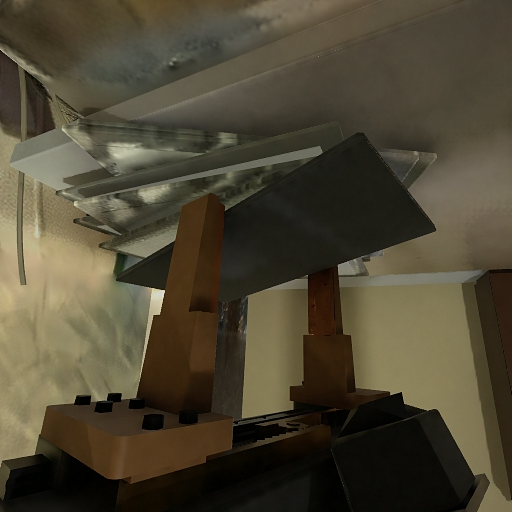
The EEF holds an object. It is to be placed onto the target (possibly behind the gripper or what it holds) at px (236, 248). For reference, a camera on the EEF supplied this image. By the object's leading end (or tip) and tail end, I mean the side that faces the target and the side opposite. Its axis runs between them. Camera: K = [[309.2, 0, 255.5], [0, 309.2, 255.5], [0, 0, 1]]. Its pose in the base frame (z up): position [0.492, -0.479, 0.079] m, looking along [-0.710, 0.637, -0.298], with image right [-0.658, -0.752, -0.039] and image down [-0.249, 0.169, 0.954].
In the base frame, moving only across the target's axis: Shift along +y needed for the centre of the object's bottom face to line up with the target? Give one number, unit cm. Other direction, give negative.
2.71

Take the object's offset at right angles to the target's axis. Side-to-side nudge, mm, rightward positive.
-12.5 mm

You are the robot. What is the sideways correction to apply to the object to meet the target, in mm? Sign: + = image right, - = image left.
-12.5 mm

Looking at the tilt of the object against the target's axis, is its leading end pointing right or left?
Left

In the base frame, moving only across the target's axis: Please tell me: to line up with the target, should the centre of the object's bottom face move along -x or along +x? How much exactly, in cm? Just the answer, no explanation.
-x, 1.04 cm

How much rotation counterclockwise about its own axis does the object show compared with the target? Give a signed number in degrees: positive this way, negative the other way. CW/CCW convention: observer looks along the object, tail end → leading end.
0

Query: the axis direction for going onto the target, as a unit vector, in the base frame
[0.00, 0.00, -1.00]

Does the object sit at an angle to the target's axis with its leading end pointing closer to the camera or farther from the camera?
Farther

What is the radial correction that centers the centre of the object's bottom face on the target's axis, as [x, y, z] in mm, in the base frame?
[-10.4, 27.1, 0.0]

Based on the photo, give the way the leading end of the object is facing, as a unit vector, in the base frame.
[0.00, 0.17, -0.99]

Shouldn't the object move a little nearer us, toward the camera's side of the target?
No

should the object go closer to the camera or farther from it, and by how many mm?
farther from the camera, 26.2 mm

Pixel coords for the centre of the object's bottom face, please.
[263, 251]

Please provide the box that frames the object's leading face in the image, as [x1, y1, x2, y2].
[115, 129, 434, 298]

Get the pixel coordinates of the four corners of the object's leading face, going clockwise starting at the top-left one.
[115, 274], [361, 129], [434, 224], [226, 298]

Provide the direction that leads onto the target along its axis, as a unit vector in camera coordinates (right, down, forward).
[0.04, -0.95, 0.30]

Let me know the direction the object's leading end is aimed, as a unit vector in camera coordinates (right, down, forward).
[-0.09, -0.91, 0.40]

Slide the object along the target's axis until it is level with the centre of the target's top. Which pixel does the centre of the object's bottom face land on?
[264, 229]
